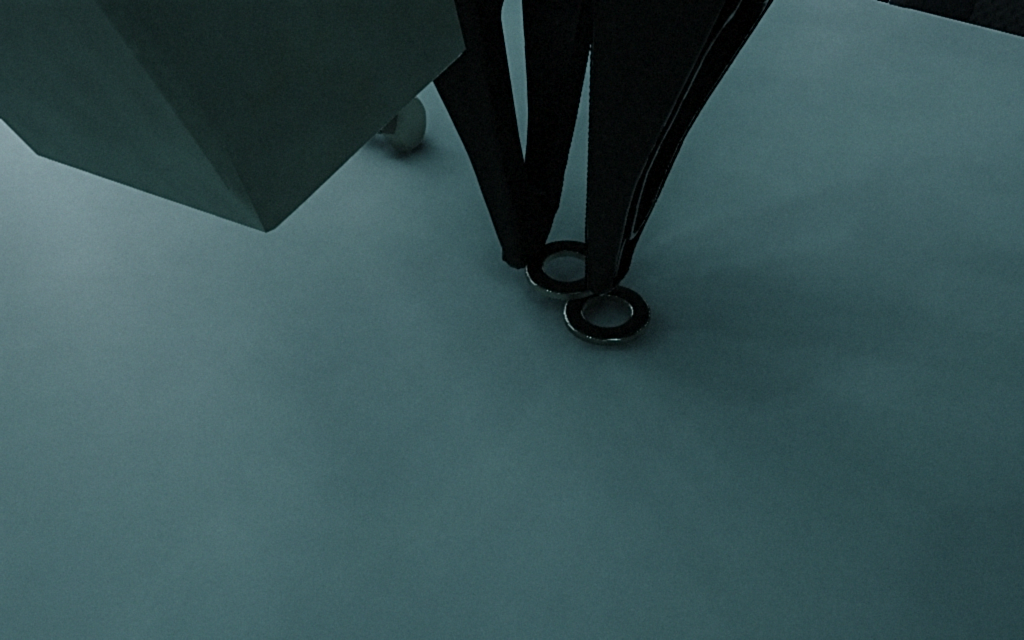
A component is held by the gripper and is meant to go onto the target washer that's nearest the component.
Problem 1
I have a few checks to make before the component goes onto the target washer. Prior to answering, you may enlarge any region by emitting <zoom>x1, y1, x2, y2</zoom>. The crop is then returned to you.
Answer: <zoom>420, 160, 710, 450</zoom>
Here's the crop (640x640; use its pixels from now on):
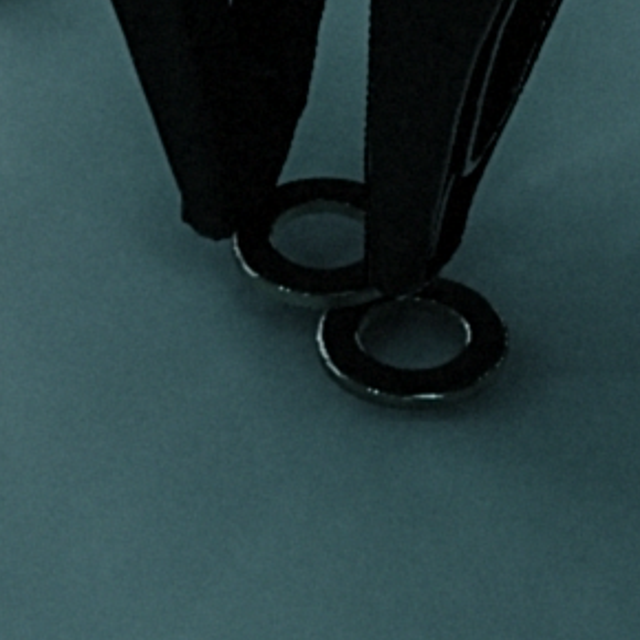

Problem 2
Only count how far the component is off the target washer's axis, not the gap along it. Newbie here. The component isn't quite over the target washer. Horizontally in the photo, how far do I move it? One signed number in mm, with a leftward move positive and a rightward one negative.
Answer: -9.3 mm

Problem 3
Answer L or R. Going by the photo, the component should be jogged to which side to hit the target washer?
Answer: R

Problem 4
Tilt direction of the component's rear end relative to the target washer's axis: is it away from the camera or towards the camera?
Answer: towards

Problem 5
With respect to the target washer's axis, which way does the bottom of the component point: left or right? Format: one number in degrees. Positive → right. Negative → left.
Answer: -1.4

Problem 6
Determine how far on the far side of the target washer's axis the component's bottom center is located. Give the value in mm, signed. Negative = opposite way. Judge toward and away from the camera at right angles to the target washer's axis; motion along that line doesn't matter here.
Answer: 10.2

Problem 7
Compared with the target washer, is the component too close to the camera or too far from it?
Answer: Too far

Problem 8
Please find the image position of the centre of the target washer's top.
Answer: (412, 331)

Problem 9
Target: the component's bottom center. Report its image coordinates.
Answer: (323, 246)

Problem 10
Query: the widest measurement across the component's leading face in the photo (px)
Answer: 184 px

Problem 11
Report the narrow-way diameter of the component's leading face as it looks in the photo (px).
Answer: 120 px

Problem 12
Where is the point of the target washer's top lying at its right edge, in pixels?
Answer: (511, 332)

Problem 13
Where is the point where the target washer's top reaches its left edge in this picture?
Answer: (315, 329)

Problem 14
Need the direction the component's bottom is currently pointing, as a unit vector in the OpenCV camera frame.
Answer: [0.04, 0.71, 0.71]

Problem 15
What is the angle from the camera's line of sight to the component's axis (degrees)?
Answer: 49.2°

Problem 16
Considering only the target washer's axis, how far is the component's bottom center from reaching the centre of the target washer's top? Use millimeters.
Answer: 2.9 mm
